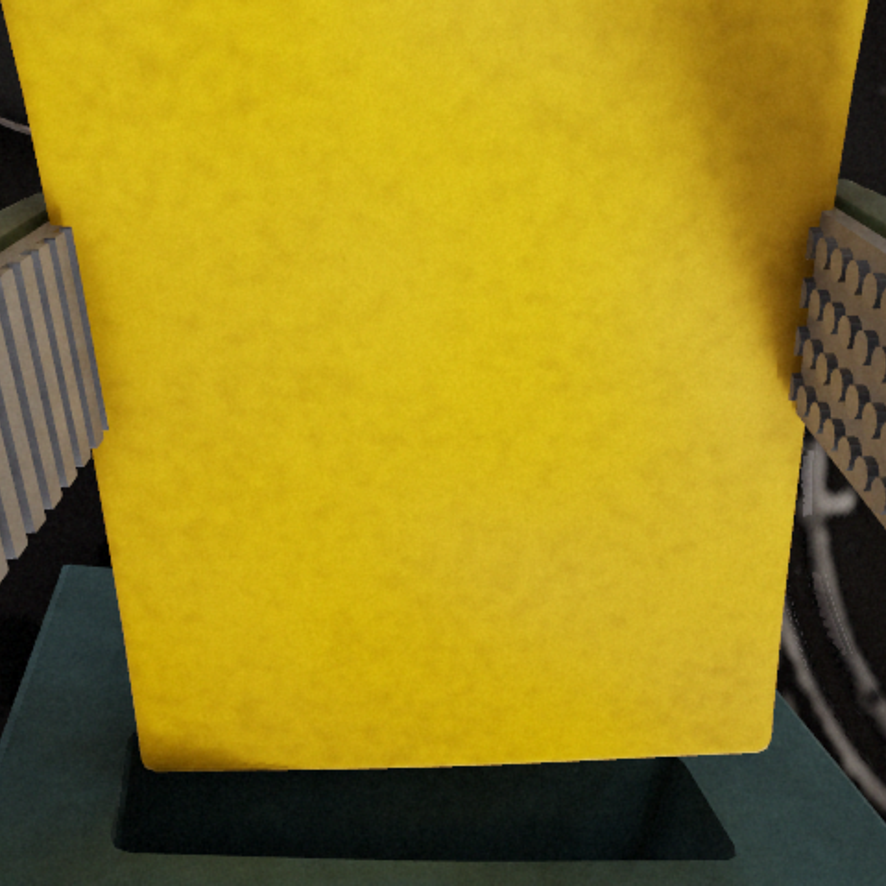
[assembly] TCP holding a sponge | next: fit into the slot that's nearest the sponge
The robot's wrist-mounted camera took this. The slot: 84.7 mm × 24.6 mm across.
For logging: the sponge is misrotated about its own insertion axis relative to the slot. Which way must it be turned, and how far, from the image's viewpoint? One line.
counterclockwise 10 degrees

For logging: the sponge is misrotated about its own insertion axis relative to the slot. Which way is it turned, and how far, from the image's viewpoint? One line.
clockwise 10 degrees
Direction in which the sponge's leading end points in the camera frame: [0.01, 0.90, 0.43]
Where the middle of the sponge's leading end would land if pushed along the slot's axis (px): (439, 797)
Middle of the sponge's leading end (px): (458, 718)

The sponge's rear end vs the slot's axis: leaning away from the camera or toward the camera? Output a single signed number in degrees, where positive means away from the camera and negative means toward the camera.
-8
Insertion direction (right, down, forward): [-0.21, 0.92, 0.31]
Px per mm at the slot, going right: 7.2
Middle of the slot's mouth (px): (438, 796)
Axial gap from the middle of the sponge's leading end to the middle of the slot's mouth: 13.1 mm
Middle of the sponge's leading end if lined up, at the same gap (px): (457, 717)

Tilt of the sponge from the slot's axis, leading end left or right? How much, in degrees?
Right, 12 degrees

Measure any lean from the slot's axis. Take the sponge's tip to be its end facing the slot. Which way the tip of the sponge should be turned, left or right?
It should be turned to the left.
